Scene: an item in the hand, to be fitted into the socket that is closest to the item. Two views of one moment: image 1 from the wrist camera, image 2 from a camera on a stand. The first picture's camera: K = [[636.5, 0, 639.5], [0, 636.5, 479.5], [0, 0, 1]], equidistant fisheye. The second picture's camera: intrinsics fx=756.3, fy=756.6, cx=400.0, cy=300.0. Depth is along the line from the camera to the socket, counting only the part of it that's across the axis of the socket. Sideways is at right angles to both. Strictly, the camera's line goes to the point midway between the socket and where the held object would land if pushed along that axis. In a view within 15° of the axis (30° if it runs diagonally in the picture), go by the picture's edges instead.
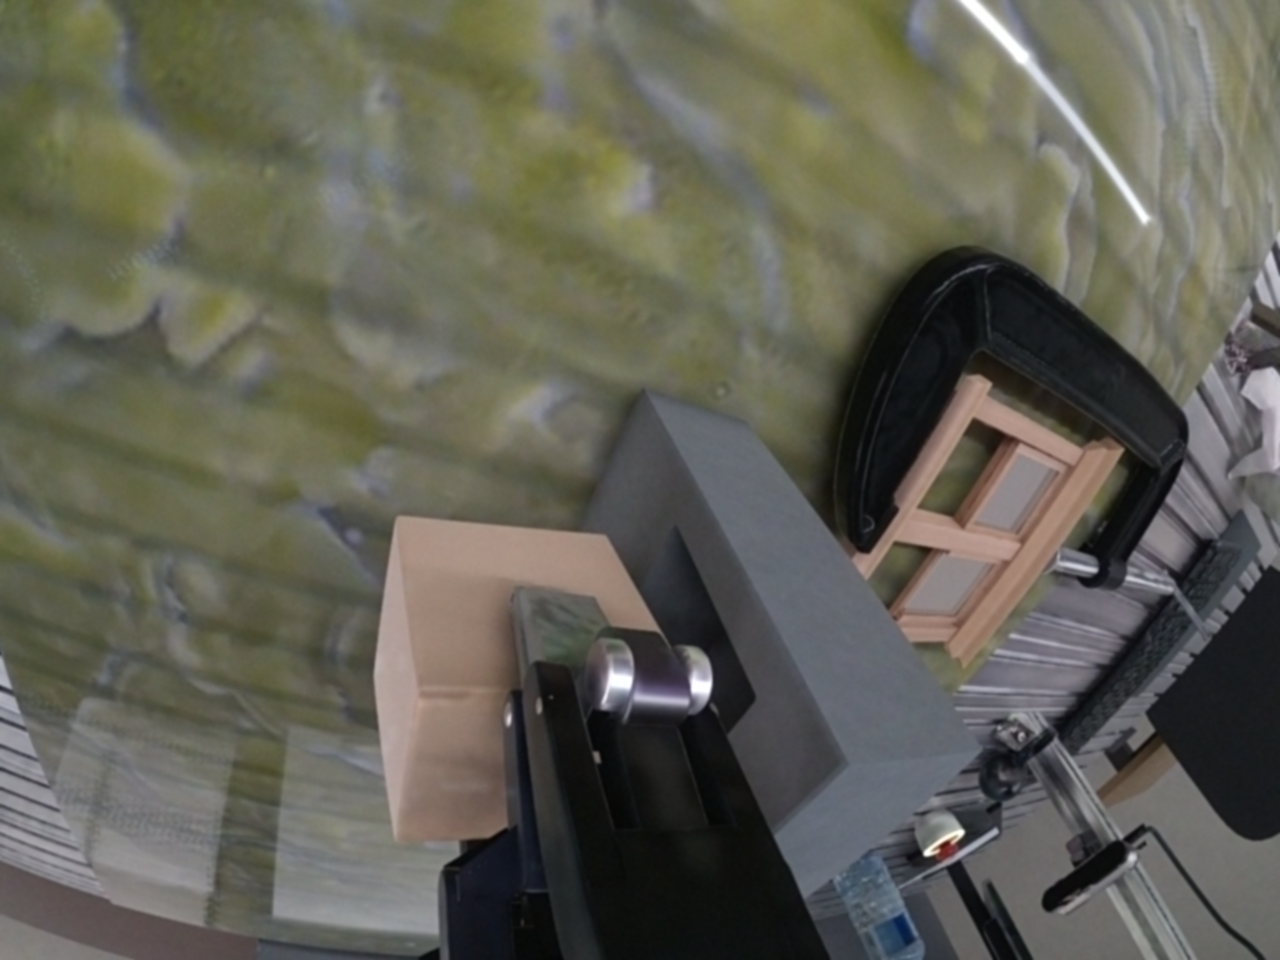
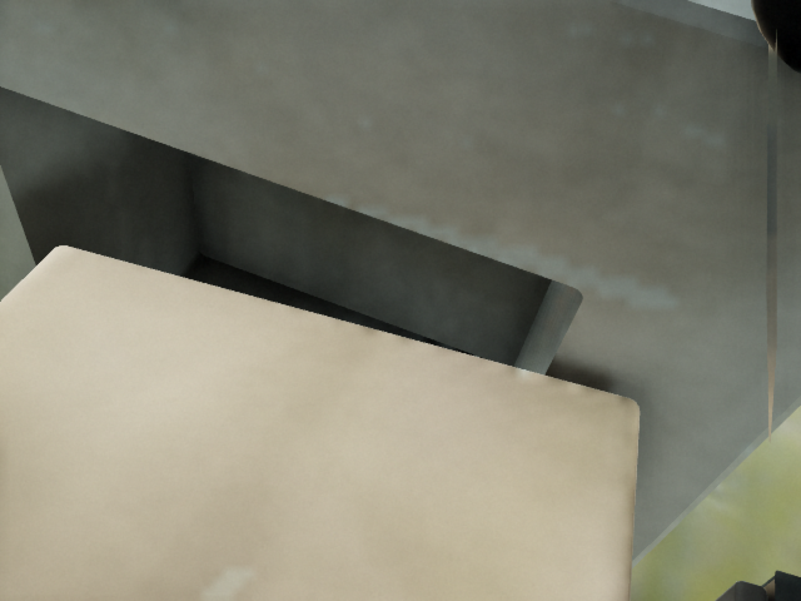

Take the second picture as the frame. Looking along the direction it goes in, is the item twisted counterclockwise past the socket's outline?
Yes.
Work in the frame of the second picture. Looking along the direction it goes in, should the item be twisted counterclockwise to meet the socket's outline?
No.
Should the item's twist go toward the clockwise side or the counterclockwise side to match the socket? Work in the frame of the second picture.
clockwise
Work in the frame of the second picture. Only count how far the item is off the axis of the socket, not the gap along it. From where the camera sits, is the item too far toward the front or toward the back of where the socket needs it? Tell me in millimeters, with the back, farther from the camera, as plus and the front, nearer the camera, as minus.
+7 mm
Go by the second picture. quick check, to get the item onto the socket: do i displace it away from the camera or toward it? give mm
toward the camera, 7 mm
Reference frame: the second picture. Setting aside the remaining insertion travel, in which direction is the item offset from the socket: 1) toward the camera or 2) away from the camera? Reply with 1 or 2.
2
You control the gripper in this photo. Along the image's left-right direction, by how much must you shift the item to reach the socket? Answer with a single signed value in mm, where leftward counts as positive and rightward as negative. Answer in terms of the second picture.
+14 mm
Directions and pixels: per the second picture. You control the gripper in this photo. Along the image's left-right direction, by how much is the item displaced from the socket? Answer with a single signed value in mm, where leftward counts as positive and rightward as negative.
-14 mm
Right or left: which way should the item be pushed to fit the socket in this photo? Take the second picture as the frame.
It should be pushed to the left.
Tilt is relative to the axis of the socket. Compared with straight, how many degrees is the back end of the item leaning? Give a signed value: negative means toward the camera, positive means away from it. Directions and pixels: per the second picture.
-7°
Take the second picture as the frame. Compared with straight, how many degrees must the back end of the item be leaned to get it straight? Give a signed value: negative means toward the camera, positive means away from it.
+7°
